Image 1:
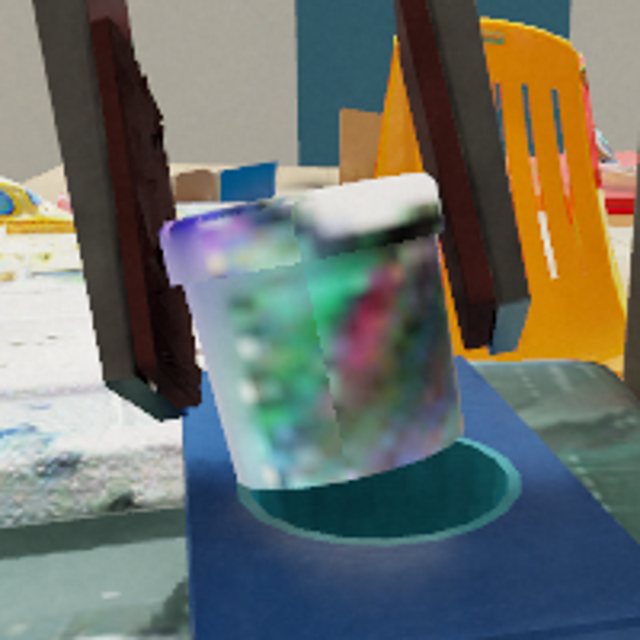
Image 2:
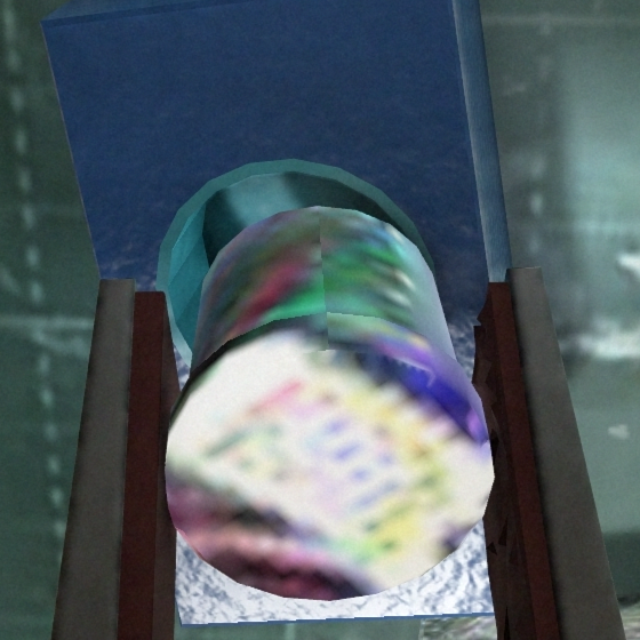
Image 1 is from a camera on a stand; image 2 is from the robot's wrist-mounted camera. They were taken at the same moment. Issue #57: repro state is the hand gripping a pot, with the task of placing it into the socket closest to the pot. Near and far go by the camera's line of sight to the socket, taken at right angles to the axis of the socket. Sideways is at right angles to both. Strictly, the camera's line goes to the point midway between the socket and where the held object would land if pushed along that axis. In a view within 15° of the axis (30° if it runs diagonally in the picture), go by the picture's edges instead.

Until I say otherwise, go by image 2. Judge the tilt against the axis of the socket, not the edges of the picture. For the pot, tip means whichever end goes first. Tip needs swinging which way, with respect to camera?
Away from the camera.

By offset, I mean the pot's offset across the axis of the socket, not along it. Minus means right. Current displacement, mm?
-3.1 mm

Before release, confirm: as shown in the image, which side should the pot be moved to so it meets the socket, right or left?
Left

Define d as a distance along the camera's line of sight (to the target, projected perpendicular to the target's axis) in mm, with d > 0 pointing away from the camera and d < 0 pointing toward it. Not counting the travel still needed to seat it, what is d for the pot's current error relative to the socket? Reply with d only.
-1.5

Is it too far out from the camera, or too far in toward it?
Too far in toward the camera, 1.5 mm.

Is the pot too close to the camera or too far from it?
Too close

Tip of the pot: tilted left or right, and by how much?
Left by 14°
